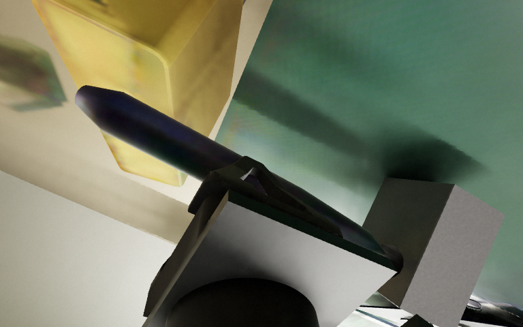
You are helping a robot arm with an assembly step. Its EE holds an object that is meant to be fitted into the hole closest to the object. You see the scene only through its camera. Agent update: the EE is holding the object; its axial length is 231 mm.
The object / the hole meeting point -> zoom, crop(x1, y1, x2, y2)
crop(330, 210, 440, 320)
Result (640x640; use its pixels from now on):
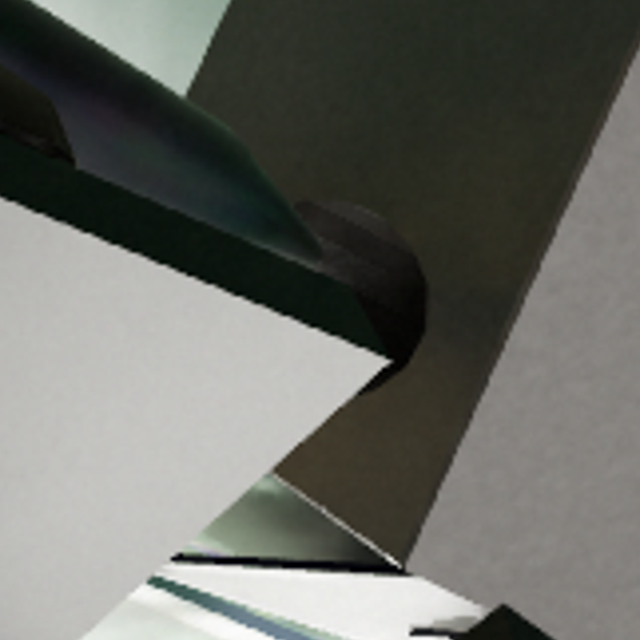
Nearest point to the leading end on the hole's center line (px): (278, 275)
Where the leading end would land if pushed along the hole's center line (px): (343, 271)
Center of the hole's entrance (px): (318, 295)
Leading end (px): (303, 250)
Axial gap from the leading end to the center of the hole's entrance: 6.6 mm
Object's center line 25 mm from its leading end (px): (145, 168)
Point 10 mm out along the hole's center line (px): (258, 264)
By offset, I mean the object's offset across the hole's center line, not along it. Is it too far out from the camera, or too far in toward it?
Too far in toward the camera, 2.3 mm.
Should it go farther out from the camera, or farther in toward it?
Farther out from the camera, 2.3 mm.
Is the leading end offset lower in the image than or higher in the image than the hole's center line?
Higher
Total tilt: 1 degree
